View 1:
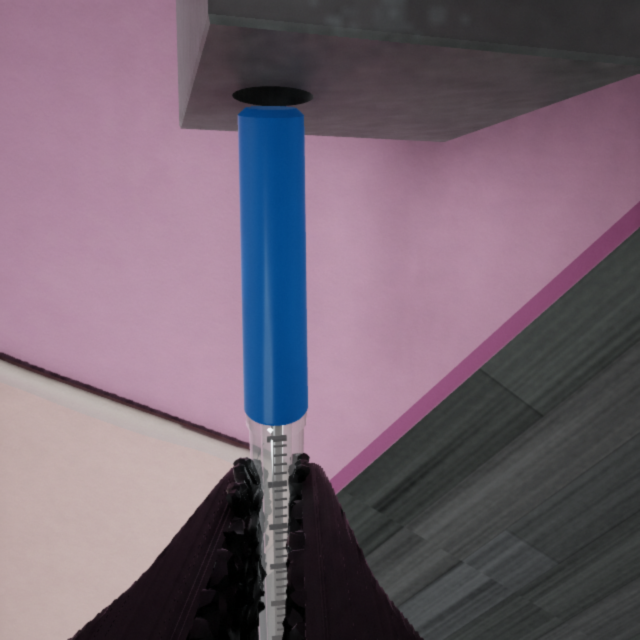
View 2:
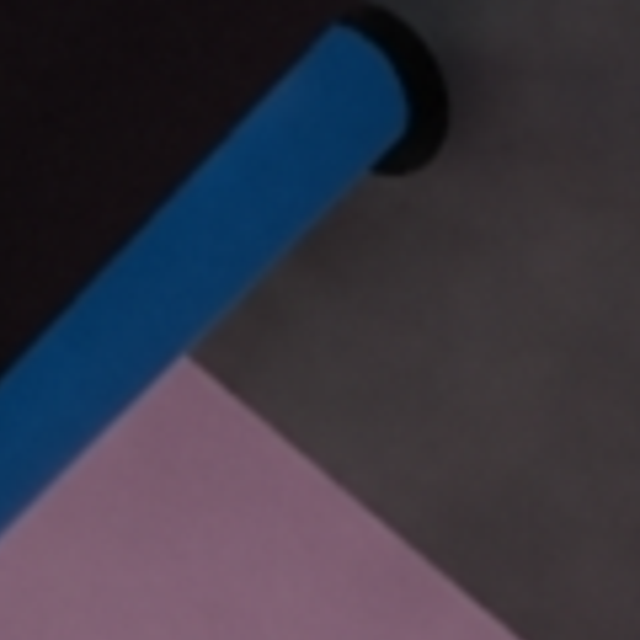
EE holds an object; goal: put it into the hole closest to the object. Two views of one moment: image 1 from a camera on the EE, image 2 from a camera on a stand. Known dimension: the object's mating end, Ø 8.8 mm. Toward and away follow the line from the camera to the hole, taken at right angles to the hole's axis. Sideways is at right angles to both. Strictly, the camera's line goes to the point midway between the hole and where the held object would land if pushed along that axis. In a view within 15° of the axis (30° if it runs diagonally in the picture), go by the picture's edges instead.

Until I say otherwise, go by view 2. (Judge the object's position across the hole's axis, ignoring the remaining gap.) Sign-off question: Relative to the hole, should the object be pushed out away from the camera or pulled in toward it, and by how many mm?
Out away from the camera, 1.1 mm
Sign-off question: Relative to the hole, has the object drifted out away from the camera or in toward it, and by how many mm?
In toward the camera, 1.1 mm
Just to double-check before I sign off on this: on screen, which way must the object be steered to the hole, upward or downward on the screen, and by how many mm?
Downward, 1.2 mm
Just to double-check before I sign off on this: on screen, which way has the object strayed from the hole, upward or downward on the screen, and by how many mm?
Upward, 1.2 mm
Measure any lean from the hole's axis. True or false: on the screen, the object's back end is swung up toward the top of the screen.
False
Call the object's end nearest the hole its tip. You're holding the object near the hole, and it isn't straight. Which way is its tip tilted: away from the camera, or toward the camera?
toward
